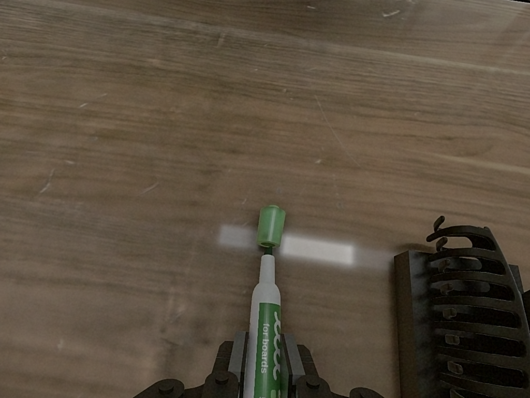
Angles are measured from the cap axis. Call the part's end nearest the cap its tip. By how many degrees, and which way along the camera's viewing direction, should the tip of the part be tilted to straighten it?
9° toward the camera

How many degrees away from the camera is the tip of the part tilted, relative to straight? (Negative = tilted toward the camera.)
9°

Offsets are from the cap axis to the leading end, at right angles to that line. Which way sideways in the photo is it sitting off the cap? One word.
right

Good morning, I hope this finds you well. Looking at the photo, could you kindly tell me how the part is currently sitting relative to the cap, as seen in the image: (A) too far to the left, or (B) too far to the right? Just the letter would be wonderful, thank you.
B

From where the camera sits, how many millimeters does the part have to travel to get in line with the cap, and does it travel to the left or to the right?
1.3 mm, to the left

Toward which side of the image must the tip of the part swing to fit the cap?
Right
